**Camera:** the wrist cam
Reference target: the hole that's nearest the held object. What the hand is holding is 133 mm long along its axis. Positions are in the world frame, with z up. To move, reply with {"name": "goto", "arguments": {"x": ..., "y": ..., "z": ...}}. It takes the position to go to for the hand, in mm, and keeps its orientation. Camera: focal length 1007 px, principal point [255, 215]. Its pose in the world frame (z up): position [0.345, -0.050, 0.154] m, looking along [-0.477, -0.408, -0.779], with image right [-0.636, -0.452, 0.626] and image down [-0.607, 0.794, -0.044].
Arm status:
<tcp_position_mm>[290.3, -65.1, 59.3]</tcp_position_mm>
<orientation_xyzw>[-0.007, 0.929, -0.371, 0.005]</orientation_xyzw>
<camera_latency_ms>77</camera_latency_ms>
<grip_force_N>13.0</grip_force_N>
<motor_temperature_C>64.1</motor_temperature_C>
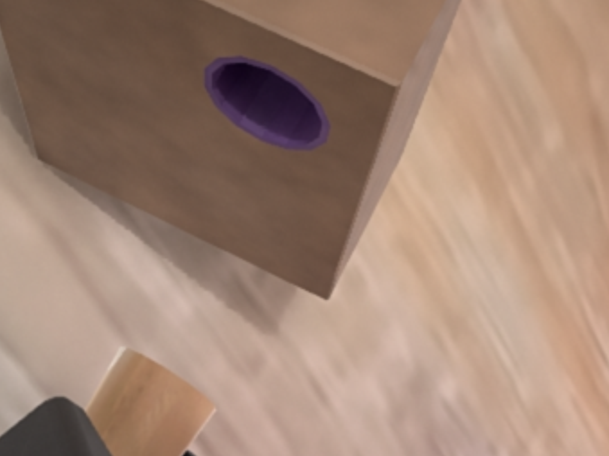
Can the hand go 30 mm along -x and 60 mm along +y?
{"name": "goto", "arguments": {"x": 260.3, "y": -5.1, "z": 59.3}}
